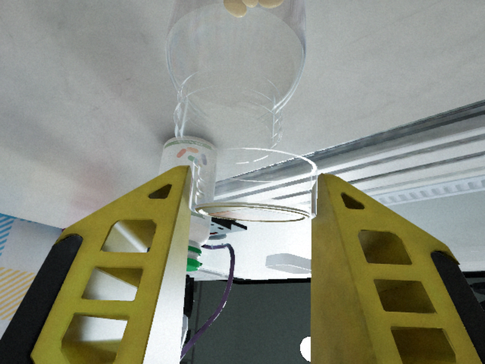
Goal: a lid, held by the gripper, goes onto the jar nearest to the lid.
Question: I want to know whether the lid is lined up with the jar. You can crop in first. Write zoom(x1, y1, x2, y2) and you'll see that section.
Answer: zoom(120, 30, 380, 290)
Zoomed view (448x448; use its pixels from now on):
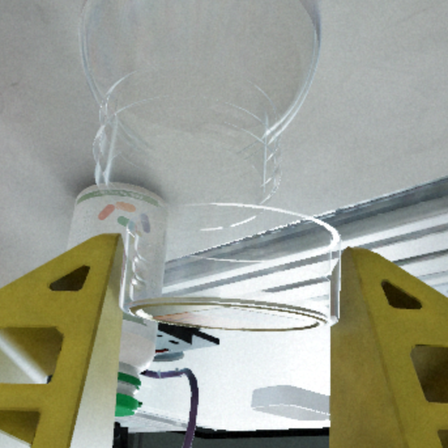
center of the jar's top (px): (184, 189)
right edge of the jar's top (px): (274, 197)
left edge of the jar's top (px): (94, 182)
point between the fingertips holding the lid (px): (231, 248)
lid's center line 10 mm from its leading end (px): (229, 291)
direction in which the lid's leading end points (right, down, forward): [0.07, -0.97, 0.22]
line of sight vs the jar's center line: 59°
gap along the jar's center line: 7.9 mm
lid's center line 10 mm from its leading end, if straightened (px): (229, 288)
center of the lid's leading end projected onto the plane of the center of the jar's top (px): (234, 199)
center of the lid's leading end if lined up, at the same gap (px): (180, 227)
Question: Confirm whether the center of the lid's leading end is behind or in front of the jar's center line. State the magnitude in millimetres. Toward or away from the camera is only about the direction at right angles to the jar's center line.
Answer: 2.1 mm behind
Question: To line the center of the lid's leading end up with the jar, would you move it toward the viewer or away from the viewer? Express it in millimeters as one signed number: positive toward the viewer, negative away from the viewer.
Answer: 2.1
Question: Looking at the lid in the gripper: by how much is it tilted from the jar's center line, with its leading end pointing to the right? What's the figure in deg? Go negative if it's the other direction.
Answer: -1
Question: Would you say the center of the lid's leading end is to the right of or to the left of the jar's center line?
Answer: right
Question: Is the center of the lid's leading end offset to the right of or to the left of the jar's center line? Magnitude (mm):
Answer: 9.5 mm right
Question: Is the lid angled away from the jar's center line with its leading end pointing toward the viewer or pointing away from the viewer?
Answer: toward
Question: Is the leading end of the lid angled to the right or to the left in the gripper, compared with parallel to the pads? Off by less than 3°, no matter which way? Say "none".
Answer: none
